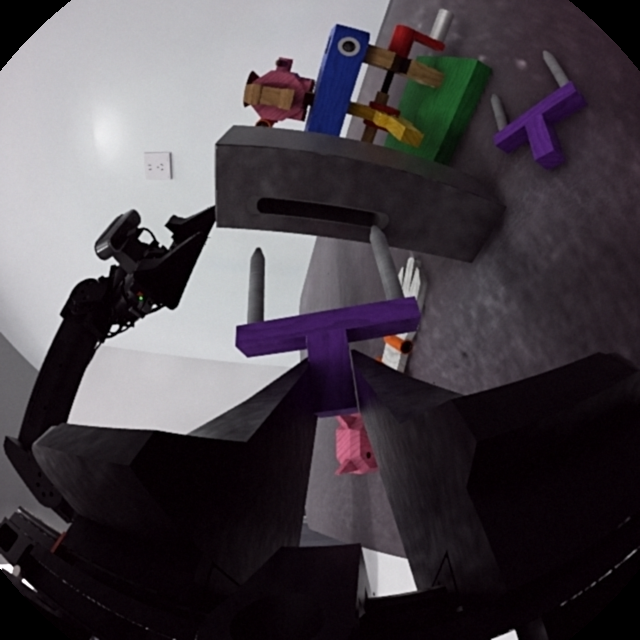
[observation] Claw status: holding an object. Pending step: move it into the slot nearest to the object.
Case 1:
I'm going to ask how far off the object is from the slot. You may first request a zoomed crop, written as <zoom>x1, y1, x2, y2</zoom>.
<zoom>100, 140, 430, 470</zoom>
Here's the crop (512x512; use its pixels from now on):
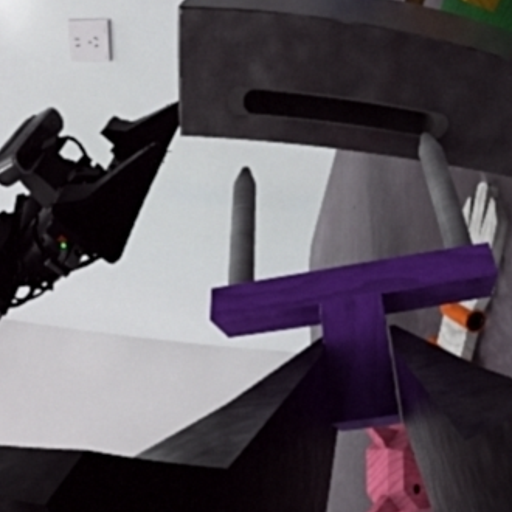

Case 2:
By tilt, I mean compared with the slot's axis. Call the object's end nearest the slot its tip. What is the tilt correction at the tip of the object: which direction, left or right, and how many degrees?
Right, 1.6°

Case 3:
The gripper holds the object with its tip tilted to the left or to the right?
The tip is tilted to the left.

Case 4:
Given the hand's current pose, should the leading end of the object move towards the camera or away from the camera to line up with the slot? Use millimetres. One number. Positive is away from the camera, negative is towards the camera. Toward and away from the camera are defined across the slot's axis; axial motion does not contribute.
-2.5

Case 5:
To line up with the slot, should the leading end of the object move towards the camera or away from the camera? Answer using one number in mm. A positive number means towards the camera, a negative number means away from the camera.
2.5

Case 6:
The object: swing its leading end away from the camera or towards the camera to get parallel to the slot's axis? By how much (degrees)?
away, 9.1°

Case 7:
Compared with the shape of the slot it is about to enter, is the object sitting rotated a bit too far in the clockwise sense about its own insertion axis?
No

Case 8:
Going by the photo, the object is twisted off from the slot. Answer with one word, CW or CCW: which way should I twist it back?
CW

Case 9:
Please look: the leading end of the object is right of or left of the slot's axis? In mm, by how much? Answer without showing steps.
left, 3.5 mm

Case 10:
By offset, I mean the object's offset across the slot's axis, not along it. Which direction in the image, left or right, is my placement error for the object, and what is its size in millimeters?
Left, 3.5 mm

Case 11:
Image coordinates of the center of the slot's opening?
[341, 111]

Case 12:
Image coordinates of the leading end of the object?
[334, 150]

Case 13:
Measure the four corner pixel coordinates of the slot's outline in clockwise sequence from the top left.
[243, 88], [437, 114], [429, 136], [242, 113]

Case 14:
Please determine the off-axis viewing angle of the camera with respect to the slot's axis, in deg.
29.9°

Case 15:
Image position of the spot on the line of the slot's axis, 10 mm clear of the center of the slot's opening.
[343, 126]

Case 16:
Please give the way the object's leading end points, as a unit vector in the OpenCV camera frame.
[-0.10, -0.87, 0.48]

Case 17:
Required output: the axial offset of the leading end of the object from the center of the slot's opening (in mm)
19.2 mm

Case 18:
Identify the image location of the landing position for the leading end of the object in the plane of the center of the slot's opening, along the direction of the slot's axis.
[331, 118]

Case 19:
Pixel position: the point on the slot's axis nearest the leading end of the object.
[345, 142]
